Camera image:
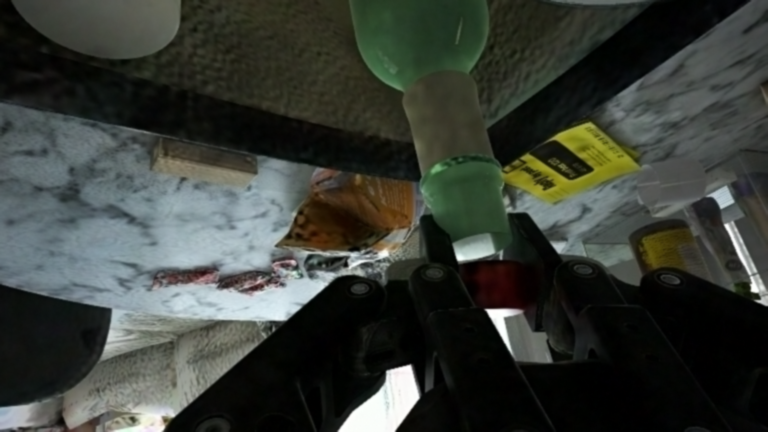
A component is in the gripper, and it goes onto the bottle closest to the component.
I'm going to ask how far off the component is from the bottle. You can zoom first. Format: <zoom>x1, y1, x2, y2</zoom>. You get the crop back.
<zoom>420, 180, 570, 330</zoom>
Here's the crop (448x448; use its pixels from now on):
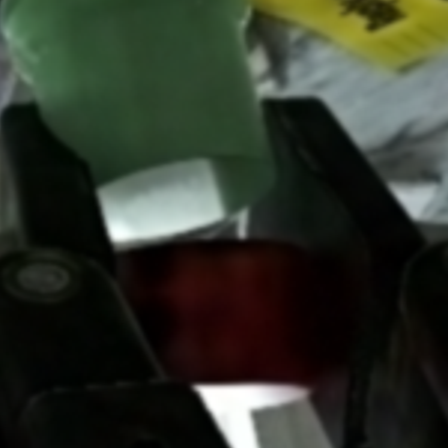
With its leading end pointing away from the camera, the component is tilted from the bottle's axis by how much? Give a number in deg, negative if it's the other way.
-4
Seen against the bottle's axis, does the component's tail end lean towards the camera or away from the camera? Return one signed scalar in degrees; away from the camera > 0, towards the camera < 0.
4
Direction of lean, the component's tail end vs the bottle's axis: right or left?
left
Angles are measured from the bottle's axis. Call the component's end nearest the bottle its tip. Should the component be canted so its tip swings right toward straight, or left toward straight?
Left
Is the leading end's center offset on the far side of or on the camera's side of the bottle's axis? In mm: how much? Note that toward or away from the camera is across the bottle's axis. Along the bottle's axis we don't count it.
0 mm
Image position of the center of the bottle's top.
x=170, y=201
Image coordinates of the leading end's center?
x=185, y=266
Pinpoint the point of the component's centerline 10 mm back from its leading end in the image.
x=196, y=366
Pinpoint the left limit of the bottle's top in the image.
x=65, y=225
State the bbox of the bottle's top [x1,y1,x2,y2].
[65, 157, 278, 240]
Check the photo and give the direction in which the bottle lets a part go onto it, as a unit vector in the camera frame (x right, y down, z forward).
[-0.15, -0.90, 0.41]
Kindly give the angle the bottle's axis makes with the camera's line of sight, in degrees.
71°
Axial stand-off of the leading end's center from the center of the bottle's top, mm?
7 mm
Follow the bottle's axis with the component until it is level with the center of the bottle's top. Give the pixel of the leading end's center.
x=170, y=202
